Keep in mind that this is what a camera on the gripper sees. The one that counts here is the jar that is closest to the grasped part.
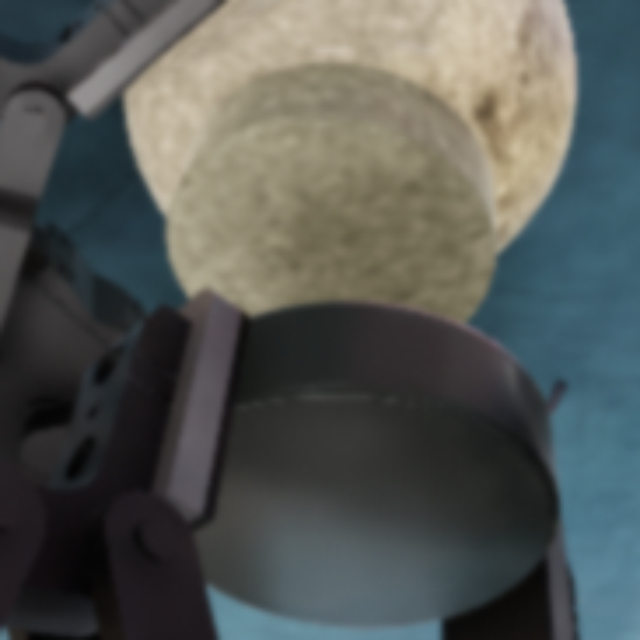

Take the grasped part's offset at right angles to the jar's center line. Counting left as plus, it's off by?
-8 mm

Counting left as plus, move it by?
8 mm

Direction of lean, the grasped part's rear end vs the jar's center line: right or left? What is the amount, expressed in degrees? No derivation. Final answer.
1 degree right

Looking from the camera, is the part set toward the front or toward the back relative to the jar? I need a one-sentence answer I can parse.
It is set toward the back.

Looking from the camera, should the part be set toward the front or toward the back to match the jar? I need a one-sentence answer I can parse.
It should be set toward the front.
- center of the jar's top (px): (328,257)
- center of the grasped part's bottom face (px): (357,438)
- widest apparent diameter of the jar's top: 331 px
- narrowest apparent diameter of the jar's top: 248 px
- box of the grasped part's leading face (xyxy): [165, 297, 551, 545]
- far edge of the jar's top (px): (318,370)
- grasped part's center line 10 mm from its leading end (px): (353,488)
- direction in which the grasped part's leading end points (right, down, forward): [0.03, -0.53, 0.85]
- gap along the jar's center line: 24 mm
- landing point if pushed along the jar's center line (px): (366,329)
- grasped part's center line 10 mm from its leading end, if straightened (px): (352,489)
